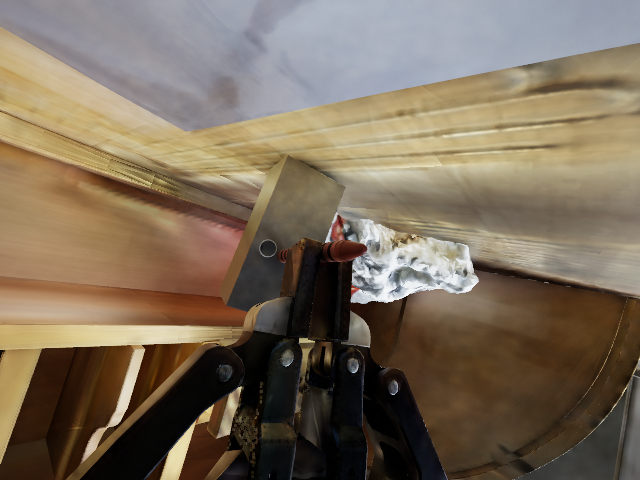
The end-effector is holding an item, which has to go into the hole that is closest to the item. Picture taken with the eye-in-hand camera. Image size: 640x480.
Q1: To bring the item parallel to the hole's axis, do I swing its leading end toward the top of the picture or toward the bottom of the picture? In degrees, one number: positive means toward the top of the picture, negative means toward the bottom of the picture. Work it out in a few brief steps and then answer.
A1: Leading end at (283, 256)
50 mm back along its center line: (318, 253)
If it were straight, that would be at (317, 264)
The difference has a component of 10.8 px toward the top of the picture
At about 2.32 px/mm, that's 10.8 / 2.32 = 4.7 mm
Its tail end leans asin(4.7 / 50) = 5° that way, so its leading end points toward the bottom of the picture
Answer: +5
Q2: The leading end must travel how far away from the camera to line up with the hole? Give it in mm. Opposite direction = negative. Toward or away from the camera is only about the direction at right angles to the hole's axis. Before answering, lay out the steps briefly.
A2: Leading end at (283, 256), hole at (268, 248)
Gap along the axis ≈ 1.2 mm
Pushed straight in, it lands at (282, 256)
Its miss has a component of 15.7 px further from the camera
Scale that way ≈ 1.66 px/mm
Offset = 15.7 / 1.66 = 9.5 mm
Answer: -9.5
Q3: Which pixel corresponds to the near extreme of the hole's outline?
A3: (260, 246)
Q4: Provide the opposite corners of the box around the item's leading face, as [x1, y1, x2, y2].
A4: [277, 249, 289, 262]
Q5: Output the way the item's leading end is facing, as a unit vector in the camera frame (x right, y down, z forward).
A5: [-0.42, 0.08, 0.90]
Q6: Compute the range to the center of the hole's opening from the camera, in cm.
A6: 16.9 cm
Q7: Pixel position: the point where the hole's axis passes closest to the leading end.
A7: (268, 248)
